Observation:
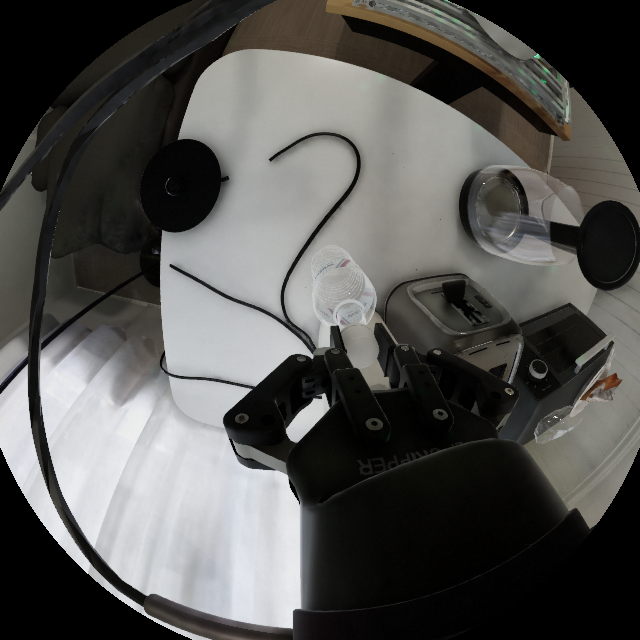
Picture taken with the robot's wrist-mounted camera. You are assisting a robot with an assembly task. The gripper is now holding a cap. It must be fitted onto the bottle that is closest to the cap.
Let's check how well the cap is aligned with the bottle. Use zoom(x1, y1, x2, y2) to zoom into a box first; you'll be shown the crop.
zoom(300, 270, 400, 370)
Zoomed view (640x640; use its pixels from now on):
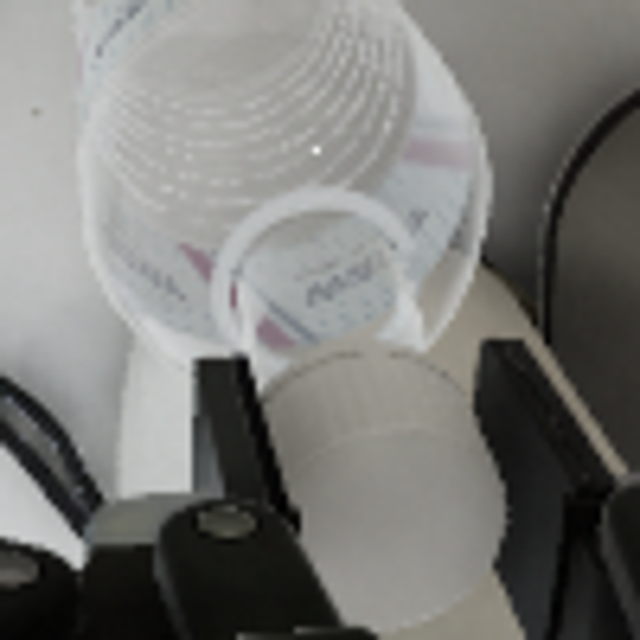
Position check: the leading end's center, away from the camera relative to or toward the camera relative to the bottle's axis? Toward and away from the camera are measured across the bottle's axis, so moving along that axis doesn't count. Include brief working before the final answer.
Leading end at (356, 445), bottle at (337, 348)
Gap along the axis ≈ 19.2 mm
Pushed straight on, it lands at (329, 363)
Its miss has a component of 11.0 px away from the camera
Scale that way ≈ 6.84 px/mm
Offset = 11.0 / 6.84 = 1.6 mm
Answer: Away
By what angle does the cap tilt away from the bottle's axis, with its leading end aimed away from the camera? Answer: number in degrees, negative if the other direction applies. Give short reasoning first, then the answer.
If it were straight, the cap would be seen about 34° from end-on
It's seen about 34° from end-on
Its tail end leans 34 - 34 = 0°
Answer: 0
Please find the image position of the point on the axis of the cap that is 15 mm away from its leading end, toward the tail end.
(380, 520)
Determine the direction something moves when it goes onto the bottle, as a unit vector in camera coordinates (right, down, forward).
[-0.05, -0.47, 0.88]
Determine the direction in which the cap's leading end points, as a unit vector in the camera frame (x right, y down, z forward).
[-0.05, -0.46, 0.89]
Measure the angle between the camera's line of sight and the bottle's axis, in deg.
31°
